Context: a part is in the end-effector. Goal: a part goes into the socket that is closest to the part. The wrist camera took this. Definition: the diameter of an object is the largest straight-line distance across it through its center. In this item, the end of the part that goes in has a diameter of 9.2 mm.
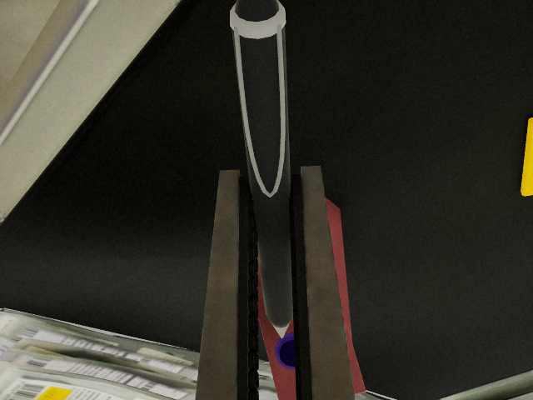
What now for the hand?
Tilt the part's rear end 20.1° down in the image, pivoting on its leading end. Shift the part 4 mm right and 4 mm down in the image. Then slide it straight in.
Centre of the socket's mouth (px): (292, 351)
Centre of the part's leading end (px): (282, 337)
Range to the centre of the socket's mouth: 21.7 cm
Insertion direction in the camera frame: [0.05, 0.29, 0.96]
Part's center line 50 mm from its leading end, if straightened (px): (277, 323)
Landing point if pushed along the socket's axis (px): (282, 338)
